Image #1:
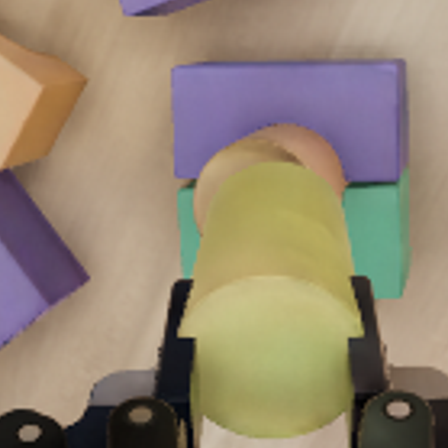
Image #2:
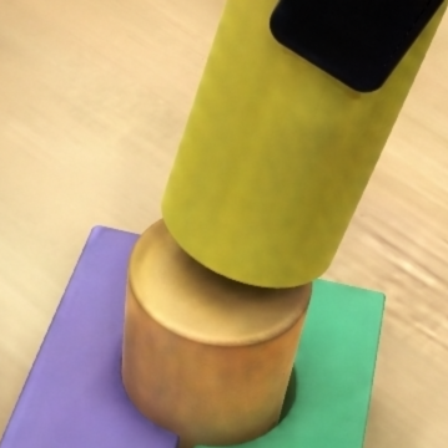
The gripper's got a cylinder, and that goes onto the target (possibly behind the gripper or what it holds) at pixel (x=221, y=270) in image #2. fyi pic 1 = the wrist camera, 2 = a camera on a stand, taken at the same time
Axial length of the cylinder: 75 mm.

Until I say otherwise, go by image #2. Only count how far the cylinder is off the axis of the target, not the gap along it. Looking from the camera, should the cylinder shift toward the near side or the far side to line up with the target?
Near side

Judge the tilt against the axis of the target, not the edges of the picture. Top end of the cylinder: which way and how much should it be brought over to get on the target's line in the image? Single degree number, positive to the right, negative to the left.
-10°

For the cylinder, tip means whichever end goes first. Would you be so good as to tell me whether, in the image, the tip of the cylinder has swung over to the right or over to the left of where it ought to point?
It has swung 10° over to the left.

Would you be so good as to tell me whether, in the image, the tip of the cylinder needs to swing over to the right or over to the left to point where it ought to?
It needs to swing 10° over to the right.

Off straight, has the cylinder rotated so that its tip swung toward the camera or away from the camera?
Toward the camera

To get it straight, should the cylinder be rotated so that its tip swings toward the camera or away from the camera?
Away from the camera

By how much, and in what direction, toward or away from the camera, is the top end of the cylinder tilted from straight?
11° away from the camera

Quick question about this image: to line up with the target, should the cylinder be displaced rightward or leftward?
It should be displaced leftward.

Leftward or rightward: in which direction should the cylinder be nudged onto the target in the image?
Leftward
